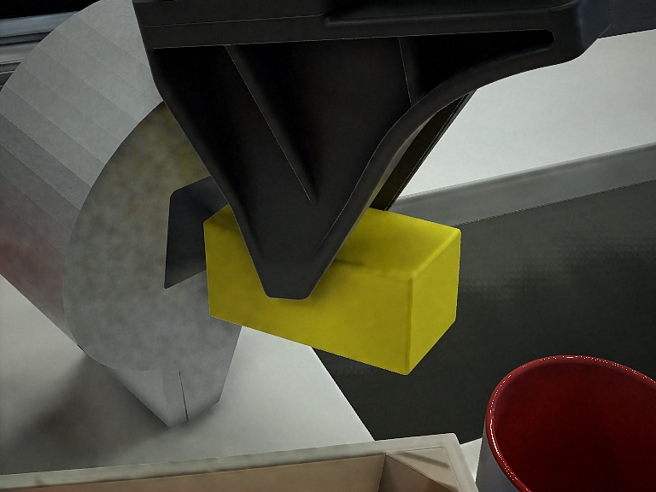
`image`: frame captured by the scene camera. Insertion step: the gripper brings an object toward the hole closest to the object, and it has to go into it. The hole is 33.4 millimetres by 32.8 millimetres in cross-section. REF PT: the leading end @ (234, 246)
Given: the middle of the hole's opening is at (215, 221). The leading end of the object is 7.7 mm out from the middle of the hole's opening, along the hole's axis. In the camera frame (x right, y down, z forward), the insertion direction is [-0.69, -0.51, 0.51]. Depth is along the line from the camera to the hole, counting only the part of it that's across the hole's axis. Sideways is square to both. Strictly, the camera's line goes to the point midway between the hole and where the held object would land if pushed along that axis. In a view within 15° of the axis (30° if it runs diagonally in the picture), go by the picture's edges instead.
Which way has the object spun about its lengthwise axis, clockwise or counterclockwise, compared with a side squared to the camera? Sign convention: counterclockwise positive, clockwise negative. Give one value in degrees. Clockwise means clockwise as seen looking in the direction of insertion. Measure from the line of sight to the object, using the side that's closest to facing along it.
34
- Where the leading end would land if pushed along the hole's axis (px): (216, 232)
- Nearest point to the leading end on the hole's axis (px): (233, 235)
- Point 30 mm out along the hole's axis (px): (290, 278)
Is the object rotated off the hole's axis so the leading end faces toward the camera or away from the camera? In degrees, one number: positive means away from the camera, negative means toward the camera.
-3
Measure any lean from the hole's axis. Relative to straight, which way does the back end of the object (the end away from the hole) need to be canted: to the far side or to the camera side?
Camera side
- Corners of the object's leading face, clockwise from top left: (201, 221), (260, 177), (264, 269), (208, 317)
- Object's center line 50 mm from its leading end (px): (400, 290)
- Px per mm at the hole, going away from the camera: 2.1
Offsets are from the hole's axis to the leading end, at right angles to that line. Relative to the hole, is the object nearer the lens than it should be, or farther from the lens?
Farther
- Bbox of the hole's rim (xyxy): [163, 151, 266, 290]
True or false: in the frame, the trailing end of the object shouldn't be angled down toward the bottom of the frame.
False
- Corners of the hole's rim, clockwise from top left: (170, 192), (266, 151), (255, 246), (163, 290)
